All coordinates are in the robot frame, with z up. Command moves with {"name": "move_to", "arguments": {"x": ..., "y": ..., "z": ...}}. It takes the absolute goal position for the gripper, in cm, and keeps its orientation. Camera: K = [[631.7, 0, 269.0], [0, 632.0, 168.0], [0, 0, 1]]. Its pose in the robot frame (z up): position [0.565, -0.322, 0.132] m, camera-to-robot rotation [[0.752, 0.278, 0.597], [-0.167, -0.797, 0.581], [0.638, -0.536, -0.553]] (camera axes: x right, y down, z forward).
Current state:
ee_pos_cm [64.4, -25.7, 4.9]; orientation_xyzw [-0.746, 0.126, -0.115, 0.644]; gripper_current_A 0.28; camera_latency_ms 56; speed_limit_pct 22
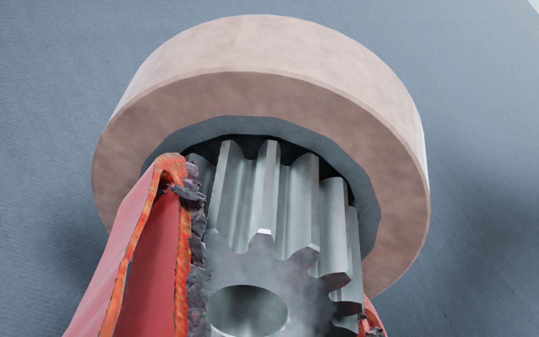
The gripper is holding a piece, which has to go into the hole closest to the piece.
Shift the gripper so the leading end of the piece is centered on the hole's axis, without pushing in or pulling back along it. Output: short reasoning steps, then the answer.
Now at [64.4, -25.7, 4.9]
Move by [0.2, -0.1, -0.3]
x: 64.4 + 0.2 = 64.6
y: -25.7 - 0.1 = -25.8
z: 4.9 - 0.3 = 4.6
Final answer: {"name": "move_to", "arguments": {"x": 64.6, "y": -25.8, "z": 4.6}}
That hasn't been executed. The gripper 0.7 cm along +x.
{"name": "move_to", "arguments": {"x": 65.1, "y": -25.7, "z": 4.9}}
